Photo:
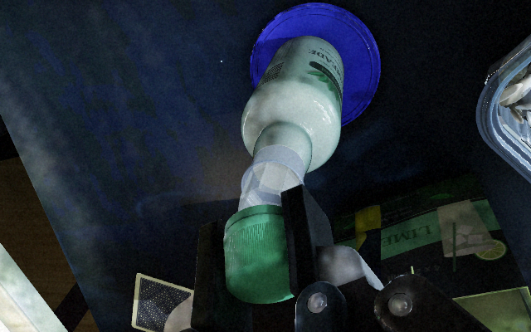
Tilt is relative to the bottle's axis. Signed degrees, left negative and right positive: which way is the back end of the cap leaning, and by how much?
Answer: +18°
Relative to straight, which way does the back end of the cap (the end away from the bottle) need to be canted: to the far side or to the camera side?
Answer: Camera side
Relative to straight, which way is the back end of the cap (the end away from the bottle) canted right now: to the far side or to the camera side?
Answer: Far side
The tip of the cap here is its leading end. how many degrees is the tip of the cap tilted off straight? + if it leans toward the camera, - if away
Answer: +11°
